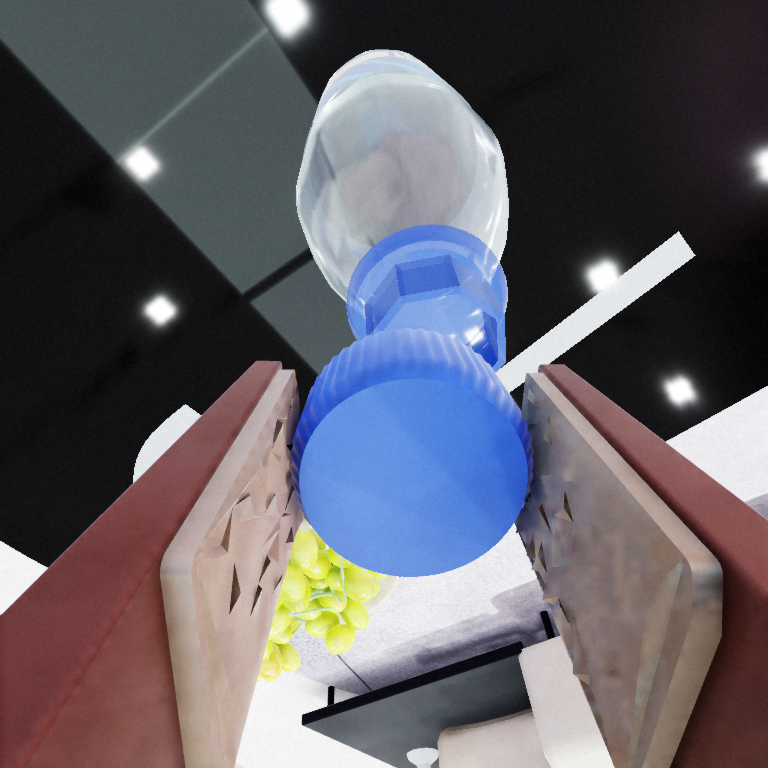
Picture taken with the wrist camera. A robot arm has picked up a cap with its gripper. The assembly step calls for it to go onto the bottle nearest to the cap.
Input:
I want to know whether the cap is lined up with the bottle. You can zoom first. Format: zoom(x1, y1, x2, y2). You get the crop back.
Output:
zoom(160, 150, 620, 610)
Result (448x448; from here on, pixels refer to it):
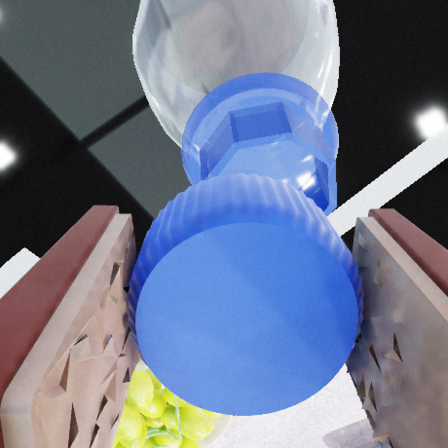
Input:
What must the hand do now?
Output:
Swing the cap's tail end 17° away from the camera, pivoting on its leading end. Shift the cap 7.1 mm right. Then guide it straight on.
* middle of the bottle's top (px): (270, 195)
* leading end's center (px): (240, 270)
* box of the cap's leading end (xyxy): [140, 173, 339, 354]
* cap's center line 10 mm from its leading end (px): (244, 302)
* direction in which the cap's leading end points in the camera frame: [-0.01, -0.35, 0.94]
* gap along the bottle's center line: 16.7 mm
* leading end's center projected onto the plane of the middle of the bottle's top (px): (232, 207)
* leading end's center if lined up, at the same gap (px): (285, 257)
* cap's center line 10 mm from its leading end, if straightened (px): (246, 319)
